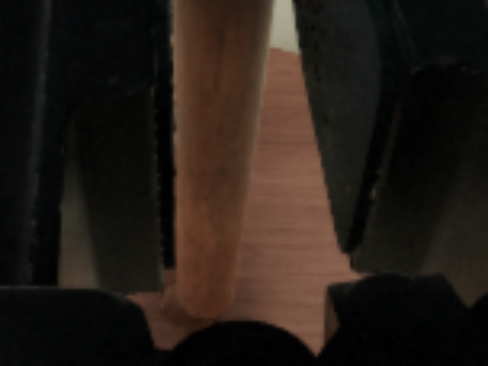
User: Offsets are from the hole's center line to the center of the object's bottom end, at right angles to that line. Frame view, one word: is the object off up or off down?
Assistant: up
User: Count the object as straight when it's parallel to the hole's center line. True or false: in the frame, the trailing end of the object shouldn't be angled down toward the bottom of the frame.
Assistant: False
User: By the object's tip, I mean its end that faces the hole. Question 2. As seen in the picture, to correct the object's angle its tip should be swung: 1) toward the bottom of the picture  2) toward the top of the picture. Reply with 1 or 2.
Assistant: 2
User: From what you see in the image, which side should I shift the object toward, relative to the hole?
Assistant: The left
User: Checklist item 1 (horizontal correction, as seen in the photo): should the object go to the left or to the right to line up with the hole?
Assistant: Left
